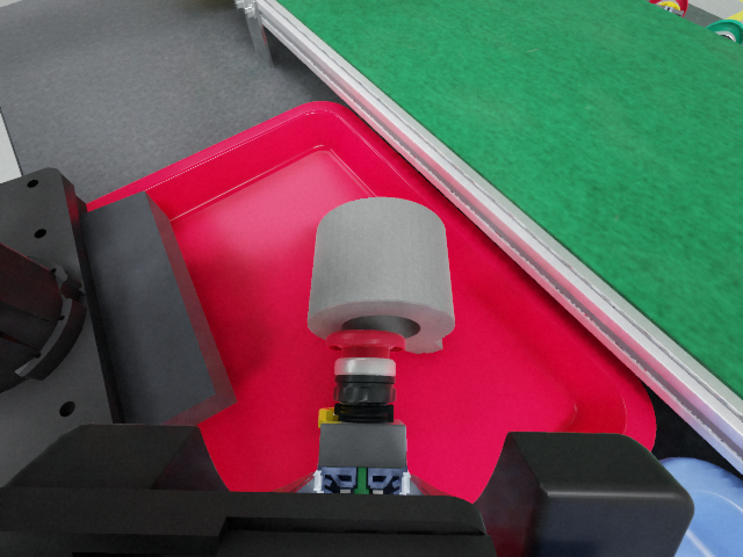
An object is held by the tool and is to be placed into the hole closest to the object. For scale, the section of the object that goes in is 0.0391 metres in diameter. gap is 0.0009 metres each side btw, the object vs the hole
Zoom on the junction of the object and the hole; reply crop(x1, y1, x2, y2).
crop(230, 260, 510, 540)
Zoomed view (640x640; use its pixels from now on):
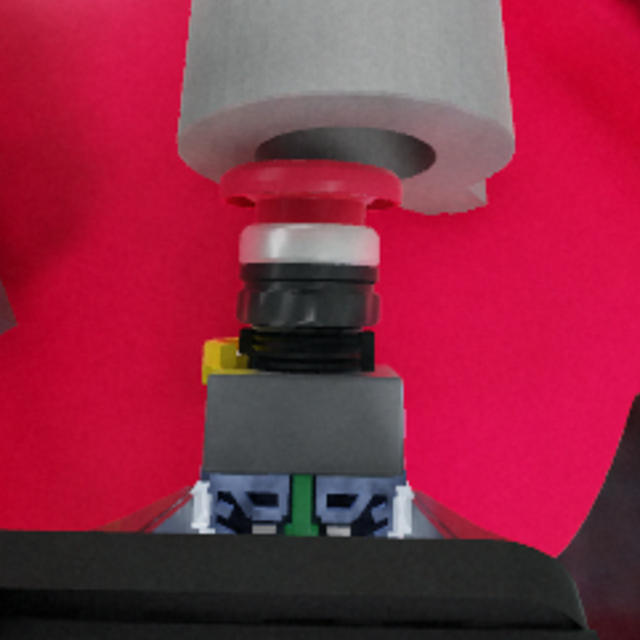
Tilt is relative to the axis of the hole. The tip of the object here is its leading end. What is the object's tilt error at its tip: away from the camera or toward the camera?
The tip is off by 9.1° toward the camera.
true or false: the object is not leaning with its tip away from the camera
true
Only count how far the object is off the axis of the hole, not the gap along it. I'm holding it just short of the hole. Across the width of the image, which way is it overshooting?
To the left.
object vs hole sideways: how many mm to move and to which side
7.4 mm, right
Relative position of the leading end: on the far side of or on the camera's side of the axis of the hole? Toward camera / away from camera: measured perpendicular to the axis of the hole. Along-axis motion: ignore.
Camera's side
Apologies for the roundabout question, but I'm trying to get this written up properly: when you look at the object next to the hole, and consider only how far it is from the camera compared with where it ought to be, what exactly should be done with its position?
Move it farther from the camera
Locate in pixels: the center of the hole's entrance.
(344, 159)
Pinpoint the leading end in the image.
(311, 166)
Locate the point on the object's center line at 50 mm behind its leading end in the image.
(305, 419)
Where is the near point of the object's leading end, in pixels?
(309, 152)
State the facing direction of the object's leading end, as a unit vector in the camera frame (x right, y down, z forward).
[0.02, -0.95, 0.31]
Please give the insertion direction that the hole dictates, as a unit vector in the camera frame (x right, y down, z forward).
[0.01, -0.89, 0.46]
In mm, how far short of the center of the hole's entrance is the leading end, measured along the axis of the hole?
3.4 mm
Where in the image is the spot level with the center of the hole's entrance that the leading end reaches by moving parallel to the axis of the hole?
(311, 151)
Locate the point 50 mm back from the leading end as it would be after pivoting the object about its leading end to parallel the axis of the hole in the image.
(306, 422)
